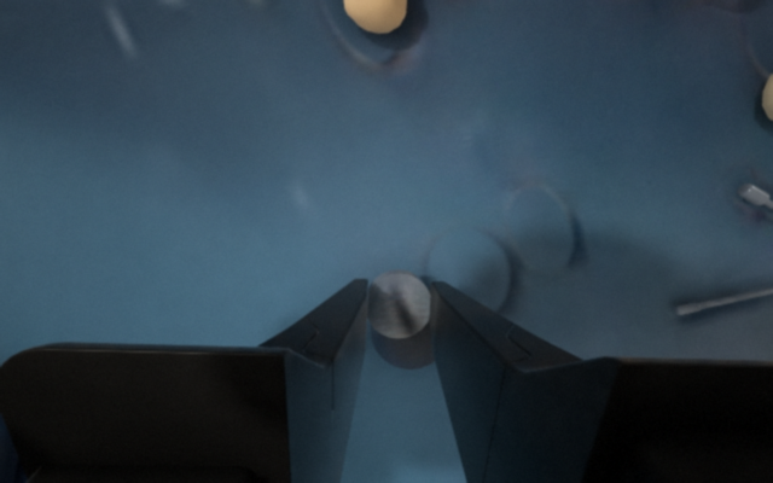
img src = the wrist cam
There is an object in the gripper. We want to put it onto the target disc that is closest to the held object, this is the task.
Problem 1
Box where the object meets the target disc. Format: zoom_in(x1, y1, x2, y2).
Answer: zoom_in(210, 130, 460, 380)
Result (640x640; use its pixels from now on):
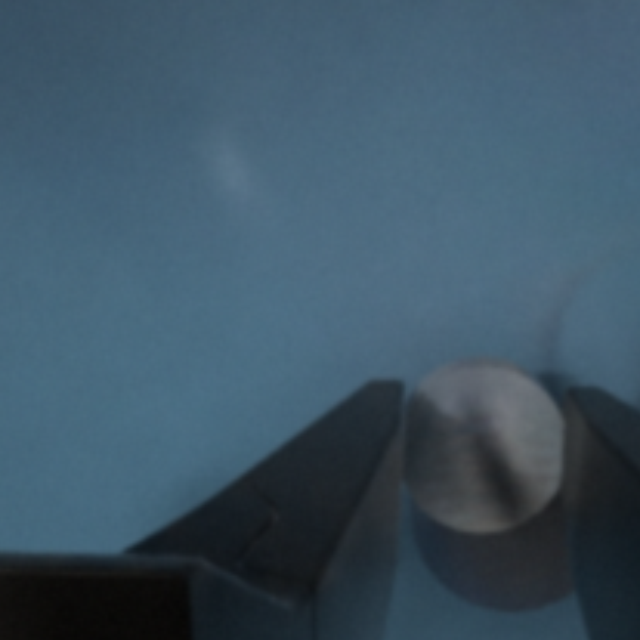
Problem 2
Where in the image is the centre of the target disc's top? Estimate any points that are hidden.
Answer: (514, 512)
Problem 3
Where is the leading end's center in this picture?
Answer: (479, 436)
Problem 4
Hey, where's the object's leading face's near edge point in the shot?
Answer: (459, 358)
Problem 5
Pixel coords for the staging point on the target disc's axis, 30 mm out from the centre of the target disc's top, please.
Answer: (539, 600)
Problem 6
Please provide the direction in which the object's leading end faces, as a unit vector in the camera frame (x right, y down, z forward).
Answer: [-0.04, -0.12, 0.99]
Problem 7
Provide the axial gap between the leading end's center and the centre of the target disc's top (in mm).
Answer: 19
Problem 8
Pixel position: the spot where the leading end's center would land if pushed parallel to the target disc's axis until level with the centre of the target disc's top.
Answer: (472, 402)
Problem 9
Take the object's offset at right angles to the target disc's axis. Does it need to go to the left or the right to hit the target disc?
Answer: right
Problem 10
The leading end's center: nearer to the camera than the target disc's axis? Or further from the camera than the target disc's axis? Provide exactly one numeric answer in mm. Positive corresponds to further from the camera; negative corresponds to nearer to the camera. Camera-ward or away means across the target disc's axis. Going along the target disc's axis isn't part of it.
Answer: -17
